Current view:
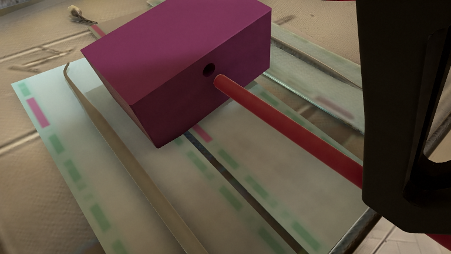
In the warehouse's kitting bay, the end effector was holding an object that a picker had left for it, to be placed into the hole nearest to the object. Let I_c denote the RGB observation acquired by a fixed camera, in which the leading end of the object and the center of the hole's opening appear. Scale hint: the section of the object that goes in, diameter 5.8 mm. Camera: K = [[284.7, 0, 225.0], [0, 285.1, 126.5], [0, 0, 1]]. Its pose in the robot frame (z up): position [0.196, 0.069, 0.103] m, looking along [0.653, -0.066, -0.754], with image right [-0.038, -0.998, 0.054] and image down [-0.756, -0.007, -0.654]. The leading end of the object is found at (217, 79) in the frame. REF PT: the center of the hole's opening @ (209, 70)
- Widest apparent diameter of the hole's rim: 16 px
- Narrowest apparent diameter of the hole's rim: 10 px
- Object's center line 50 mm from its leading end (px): (334, 158)
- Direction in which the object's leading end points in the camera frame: [-0.75, -0.56, 0.37]
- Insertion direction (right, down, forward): [-0.66, -0.59, 0.47]
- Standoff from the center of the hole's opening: 8 mm
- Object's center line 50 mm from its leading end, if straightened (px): (326, 166)
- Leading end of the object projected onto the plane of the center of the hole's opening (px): (204, 68)
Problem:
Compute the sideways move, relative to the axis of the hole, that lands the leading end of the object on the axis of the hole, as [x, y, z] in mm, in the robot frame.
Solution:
[1.6, -2.0, -1.8]
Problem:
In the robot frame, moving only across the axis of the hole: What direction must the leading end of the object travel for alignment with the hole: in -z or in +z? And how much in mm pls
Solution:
-z, 2 mm
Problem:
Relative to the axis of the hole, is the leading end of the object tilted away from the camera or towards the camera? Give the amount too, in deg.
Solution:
Towards, 7°
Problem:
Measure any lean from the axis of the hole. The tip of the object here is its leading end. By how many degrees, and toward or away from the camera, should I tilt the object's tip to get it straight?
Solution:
7 degrees, away from the camera.
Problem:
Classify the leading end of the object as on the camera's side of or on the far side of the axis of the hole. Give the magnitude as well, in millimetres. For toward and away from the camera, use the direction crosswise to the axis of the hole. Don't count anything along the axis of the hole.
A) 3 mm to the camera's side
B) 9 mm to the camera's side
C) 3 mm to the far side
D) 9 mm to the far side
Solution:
A
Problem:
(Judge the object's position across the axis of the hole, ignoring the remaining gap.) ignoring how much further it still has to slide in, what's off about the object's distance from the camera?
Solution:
it's too close
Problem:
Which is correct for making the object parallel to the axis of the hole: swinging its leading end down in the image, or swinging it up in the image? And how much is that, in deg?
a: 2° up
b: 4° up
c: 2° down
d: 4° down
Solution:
b
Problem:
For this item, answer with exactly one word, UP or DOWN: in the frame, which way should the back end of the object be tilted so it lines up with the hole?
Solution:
DOWN
